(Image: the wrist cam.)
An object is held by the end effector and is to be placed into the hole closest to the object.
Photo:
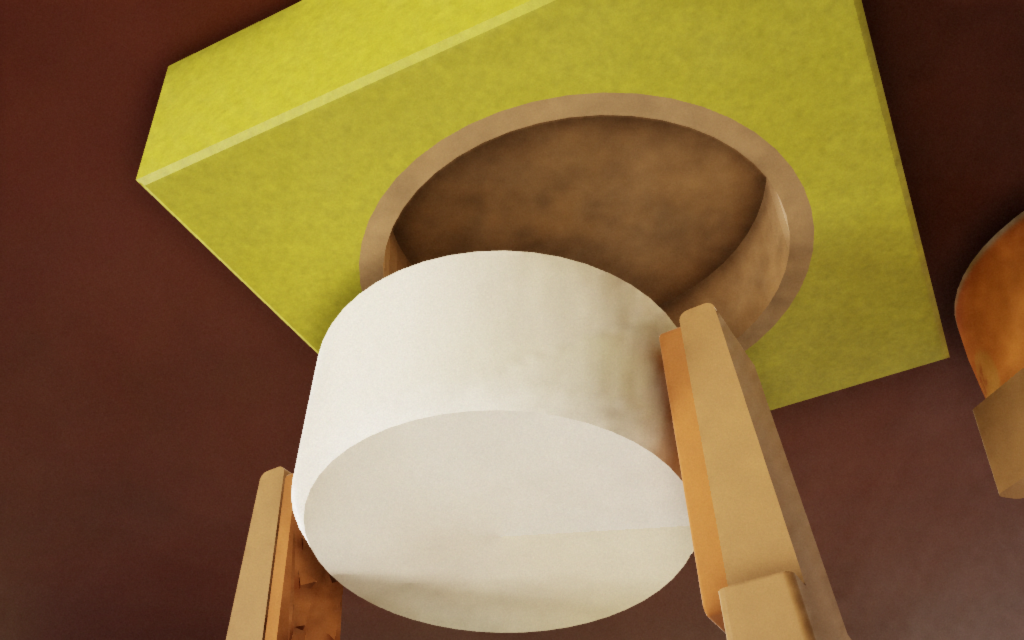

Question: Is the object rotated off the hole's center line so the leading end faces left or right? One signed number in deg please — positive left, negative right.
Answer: -3
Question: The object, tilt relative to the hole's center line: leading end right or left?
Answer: right
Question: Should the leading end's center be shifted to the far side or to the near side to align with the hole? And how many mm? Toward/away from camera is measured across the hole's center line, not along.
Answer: near side, 14.1 mm
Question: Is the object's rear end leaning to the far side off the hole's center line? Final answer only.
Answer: no
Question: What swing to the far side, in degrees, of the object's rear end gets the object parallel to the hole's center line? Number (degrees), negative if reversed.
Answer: 5
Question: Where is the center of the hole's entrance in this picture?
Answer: [586, 276]
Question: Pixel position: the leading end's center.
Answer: [504, 391]
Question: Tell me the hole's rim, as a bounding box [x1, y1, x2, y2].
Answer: [383, 115, 789, 396]
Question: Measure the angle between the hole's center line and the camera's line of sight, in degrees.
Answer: 48°
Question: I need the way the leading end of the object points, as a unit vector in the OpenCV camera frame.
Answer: [0.01, -0.71, 0.71]
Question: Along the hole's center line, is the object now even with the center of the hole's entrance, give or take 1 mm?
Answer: no
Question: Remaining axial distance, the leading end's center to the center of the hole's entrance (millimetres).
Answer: 7.0 mm
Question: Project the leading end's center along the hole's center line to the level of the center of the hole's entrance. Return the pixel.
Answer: [502, 351]
